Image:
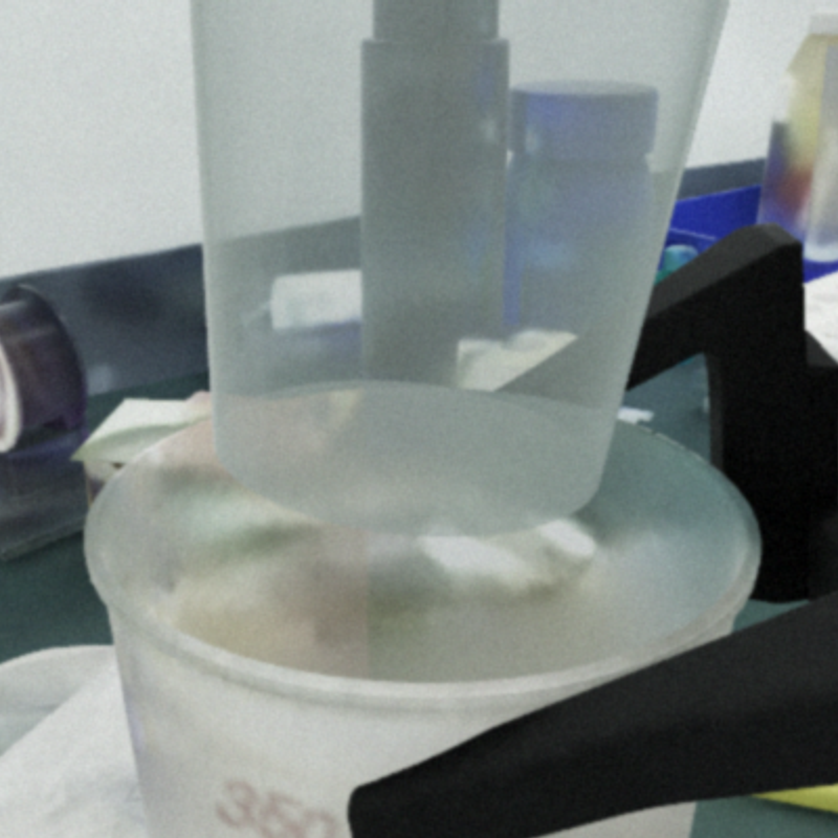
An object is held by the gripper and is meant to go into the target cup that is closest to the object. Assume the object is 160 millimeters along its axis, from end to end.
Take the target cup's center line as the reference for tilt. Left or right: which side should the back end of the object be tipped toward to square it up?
Left
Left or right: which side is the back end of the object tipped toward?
Right
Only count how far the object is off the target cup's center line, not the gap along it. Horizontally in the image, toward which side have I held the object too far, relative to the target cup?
The left.
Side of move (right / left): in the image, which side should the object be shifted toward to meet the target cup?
Right
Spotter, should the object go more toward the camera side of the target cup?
Yes
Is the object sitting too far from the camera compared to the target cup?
Yes
